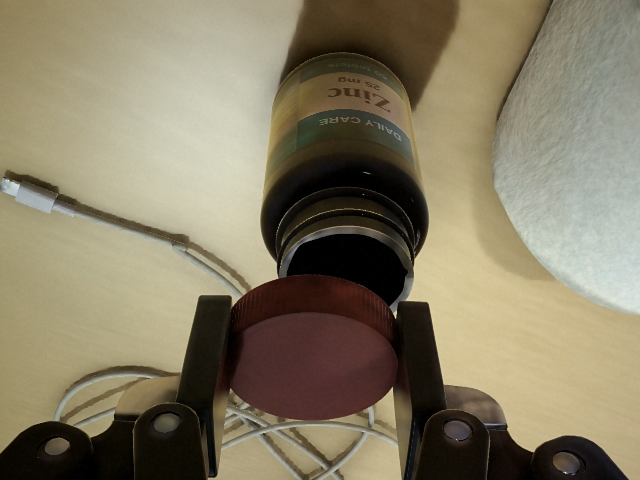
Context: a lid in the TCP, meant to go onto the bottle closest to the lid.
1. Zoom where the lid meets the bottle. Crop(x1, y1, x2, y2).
crop(170, 120, 480, 430)
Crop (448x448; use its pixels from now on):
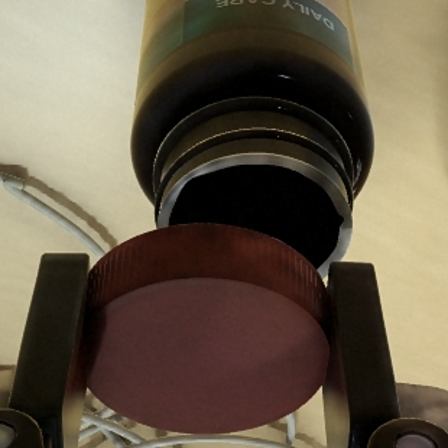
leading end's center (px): [204, 309]
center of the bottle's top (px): [254, 232]
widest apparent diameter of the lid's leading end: 250 px
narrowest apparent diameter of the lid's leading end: 162 px
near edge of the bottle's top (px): [255, 154]
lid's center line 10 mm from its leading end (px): [203, 358]
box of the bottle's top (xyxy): [157, 155, 352, 301]
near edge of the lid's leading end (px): [201, 222]
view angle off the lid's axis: 50°
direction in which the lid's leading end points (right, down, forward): [0.00, -0.68, 0.73]
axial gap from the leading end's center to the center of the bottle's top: 0.0193 m
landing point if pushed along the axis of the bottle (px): [205, 231]
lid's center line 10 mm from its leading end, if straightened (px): [203, 355]

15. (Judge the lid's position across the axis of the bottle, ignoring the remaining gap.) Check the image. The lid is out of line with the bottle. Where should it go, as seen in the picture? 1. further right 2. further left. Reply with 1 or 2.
1

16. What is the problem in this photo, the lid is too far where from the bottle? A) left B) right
A

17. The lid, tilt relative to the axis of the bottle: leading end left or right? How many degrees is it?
0°

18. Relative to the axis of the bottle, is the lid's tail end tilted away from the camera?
yes

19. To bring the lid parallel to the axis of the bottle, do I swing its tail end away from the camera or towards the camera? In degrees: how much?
towards, 4°
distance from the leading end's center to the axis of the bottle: 0.0087 m
